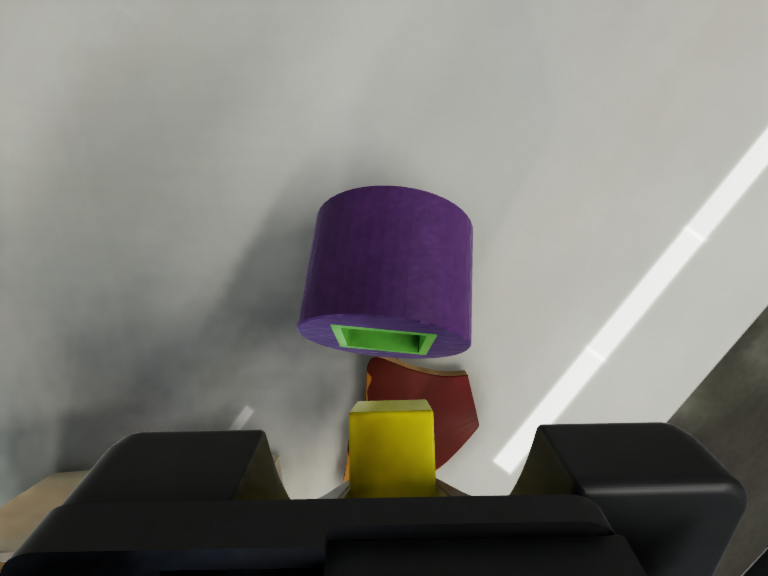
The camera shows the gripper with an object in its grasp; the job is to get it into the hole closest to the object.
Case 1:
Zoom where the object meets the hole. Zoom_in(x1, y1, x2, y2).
zoom_in(290, 260, 530, 500)
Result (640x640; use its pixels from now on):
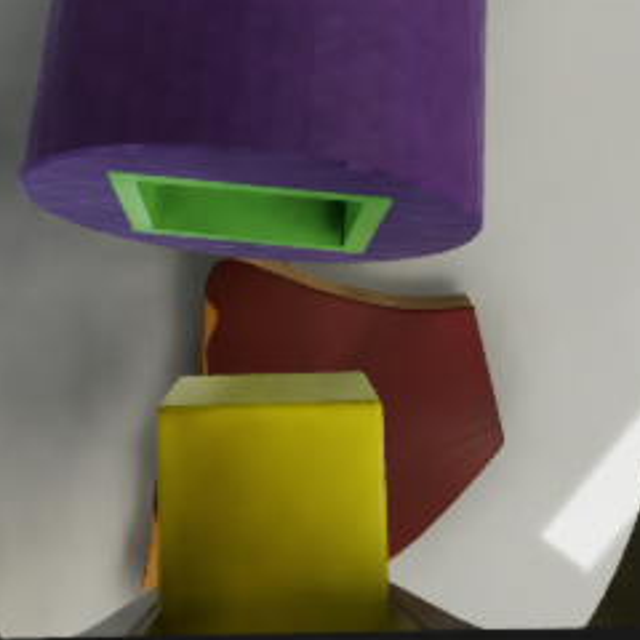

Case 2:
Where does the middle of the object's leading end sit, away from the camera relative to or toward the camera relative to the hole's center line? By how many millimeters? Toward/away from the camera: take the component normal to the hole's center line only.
Away, 5 mm

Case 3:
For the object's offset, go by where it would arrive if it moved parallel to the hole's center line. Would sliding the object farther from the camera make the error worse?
Yes

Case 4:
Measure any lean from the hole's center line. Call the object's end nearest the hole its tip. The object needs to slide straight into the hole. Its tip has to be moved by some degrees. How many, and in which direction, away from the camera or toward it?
12 degrees, away from the camera.

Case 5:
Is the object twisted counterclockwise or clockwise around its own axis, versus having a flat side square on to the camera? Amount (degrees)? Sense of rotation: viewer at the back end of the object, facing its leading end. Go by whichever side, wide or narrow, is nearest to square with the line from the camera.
Counterclockwise, 1°

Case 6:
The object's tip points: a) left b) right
a
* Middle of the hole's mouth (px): (248, 217)
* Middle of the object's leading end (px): (270, 387)
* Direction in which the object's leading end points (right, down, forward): [-0.03, -0.99, 0.16]
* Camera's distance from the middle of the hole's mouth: 15.0 cm
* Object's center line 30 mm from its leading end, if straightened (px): (250, 624)
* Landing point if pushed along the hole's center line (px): (283, 227)
